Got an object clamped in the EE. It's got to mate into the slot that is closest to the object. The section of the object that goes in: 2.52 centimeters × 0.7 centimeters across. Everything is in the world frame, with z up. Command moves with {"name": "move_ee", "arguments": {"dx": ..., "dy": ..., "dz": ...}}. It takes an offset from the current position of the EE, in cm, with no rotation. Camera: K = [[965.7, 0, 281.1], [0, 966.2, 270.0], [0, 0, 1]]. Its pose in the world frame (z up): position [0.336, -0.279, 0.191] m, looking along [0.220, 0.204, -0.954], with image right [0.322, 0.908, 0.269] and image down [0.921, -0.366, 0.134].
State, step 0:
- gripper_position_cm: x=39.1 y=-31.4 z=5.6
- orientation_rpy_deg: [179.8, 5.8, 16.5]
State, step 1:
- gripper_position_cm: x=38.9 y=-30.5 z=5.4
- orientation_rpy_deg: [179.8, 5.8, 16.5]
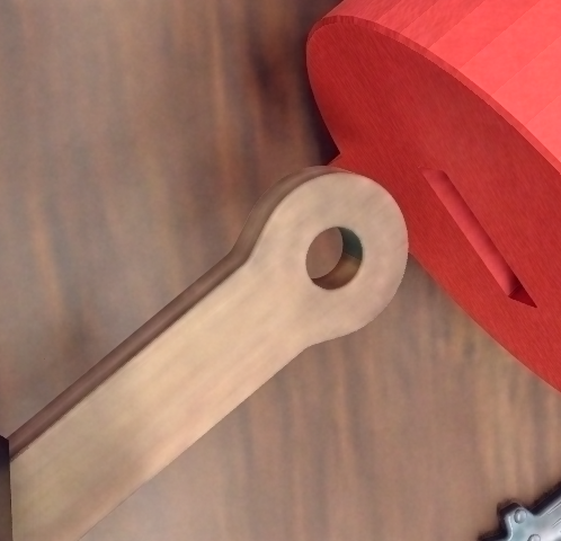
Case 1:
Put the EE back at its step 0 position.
{"name": "move_ee", "arguments": {"dx": 0.2, "dy": -0.9, "dz": 0.2}}
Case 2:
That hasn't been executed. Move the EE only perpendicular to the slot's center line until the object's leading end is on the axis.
{"name": "move_ee", "arguments": {"dx": 1.2, "dy": 0.4, "dz": 0.4}}
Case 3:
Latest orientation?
[179.8, 5.8, 16.5]
